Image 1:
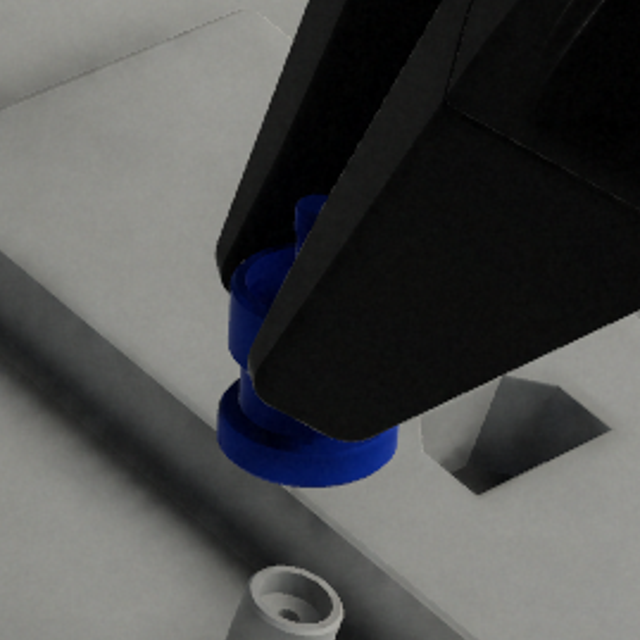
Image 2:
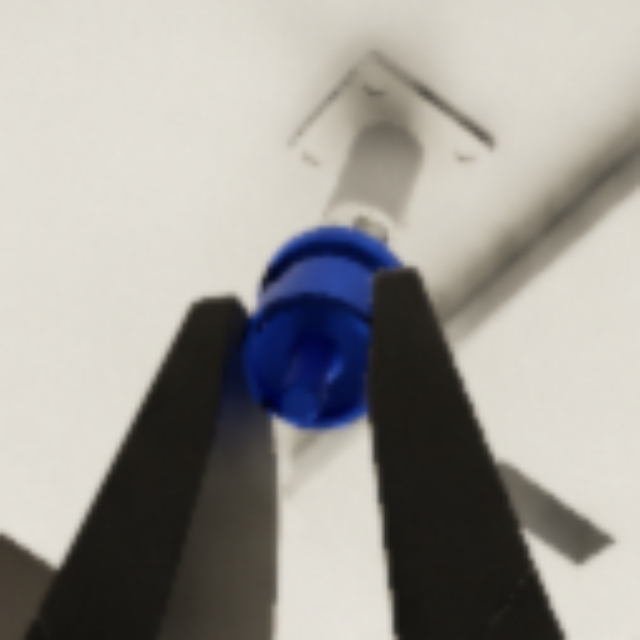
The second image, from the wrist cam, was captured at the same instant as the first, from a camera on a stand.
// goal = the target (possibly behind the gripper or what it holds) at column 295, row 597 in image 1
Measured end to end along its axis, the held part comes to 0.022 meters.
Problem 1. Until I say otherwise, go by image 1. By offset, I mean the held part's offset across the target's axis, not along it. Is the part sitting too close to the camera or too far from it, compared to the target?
Too far
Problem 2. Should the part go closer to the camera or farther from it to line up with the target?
Closer
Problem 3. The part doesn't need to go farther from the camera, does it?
No, it doesn't.
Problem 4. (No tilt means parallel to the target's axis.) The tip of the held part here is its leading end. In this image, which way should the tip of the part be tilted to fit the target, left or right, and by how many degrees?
Left, 16 degrees
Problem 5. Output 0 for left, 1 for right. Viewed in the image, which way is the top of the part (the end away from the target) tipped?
0
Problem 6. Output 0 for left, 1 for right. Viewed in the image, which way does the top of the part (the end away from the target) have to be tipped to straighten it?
1
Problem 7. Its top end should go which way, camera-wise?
Toward the camera.
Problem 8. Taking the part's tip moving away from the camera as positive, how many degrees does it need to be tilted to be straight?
3°
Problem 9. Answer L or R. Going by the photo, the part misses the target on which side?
L
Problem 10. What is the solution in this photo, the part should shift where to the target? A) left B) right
B
